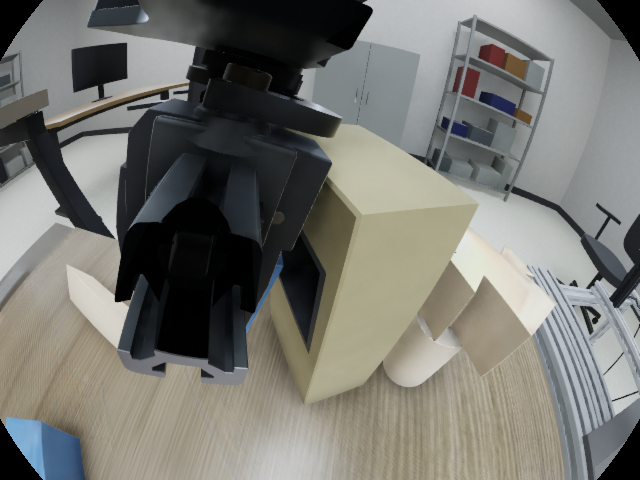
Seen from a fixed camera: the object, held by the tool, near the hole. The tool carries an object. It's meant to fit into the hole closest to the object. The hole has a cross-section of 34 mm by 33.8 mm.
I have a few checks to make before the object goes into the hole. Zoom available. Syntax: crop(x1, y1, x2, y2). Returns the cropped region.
crop(150, 140, 400, 390)
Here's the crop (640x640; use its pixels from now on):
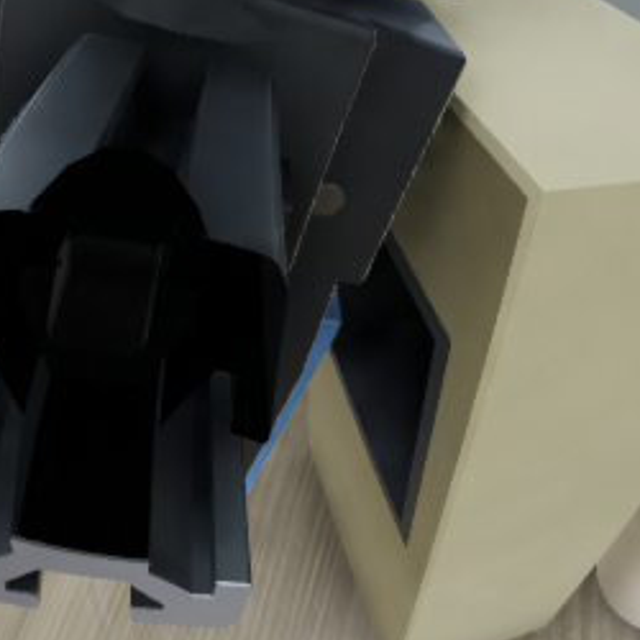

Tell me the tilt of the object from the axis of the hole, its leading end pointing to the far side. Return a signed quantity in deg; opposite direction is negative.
10

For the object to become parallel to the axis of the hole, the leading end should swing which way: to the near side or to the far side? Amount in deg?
near side, 10 degrees

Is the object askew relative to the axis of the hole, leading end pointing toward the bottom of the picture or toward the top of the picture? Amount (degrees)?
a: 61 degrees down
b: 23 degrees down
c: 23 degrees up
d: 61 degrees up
b

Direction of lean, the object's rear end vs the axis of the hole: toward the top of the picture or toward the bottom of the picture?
up

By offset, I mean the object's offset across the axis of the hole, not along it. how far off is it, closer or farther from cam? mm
farther, 2.3 mm

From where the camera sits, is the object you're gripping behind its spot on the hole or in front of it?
Behind

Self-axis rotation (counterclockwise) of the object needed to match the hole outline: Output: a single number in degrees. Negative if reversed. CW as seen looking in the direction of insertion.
-2
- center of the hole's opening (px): (366, 337)
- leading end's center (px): (280, 329)
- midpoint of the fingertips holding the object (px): (141, 340)
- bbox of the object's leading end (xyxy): [242, 169, 345, 498]
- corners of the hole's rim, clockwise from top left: (334, 146), (435, 340), (401, 523), (328, 336)
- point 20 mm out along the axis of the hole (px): (202, 366)
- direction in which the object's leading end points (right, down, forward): [0.85, 0.27, 0.45]
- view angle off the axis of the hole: 76 degrees
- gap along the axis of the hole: 9.7 mm
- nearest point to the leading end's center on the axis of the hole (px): (287, 352)
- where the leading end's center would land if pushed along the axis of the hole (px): (357, 316)
